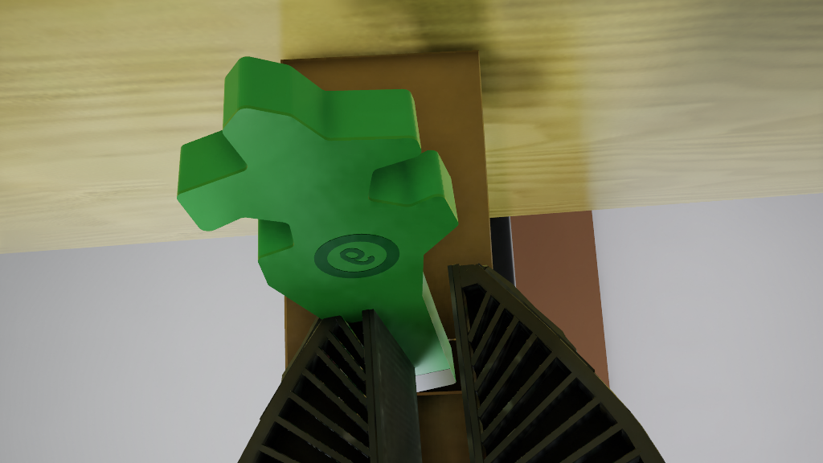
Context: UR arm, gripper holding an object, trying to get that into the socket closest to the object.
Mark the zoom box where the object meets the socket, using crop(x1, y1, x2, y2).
crop(320, 223, 560, 463)
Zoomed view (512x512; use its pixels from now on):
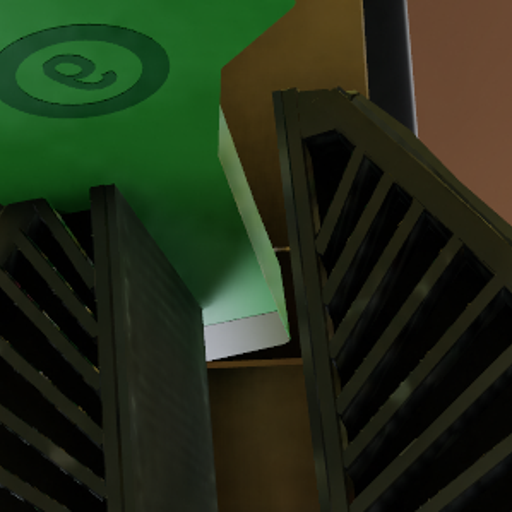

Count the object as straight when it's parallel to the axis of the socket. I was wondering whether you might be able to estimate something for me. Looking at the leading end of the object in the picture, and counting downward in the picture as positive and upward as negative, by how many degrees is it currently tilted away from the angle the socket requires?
+21.3°

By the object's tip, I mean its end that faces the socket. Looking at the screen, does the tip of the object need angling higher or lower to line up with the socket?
Higher

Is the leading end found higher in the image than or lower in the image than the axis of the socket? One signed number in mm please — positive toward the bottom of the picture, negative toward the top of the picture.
1.4

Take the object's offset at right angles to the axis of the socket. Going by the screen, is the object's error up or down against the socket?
The error is down on the screen.

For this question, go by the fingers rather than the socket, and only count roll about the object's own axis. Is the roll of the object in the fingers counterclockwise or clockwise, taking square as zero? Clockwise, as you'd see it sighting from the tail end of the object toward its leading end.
Counterclockwise

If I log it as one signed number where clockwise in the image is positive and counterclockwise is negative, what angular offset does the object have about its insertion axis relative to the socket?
-5.9°

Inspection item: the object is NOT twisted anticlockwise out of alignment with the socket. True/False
False

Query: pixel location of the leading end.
[216, 324]

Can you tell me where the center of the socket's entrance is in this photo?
[235, 308]

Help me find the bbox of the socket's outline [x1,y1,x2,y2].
[145, 245, 327, 371]

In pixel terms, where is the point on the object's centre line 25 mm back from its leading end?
[157, 213]

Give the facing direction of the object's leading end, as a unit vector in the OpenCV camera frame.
[0.20, 0.51, 0.84]

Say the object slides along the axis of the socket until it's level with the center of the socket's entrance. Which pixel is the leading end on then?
[216, 323]
